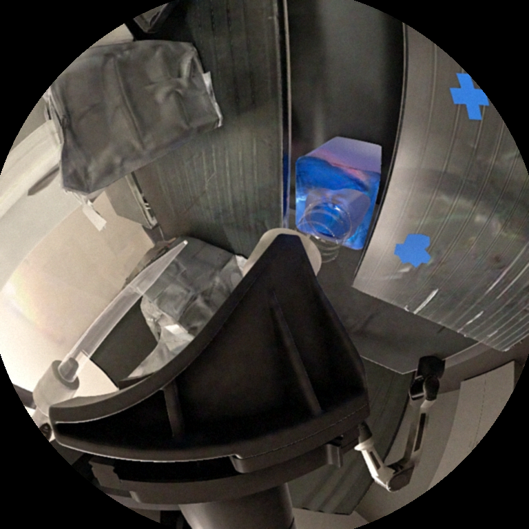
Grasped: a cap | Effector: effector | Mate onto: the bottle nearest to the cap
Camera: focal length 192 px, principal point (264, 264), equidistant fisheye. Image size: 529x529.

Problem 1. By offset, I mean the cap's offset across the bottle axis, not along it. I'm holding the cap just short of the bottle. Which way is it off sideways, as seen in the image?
Left.
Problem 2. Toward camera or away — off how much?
4.1 mm away from the camera.
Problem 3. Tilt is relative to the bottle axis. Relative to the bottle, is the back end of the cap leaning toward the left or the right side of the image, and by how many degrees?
Toward the right side, 5 degrees
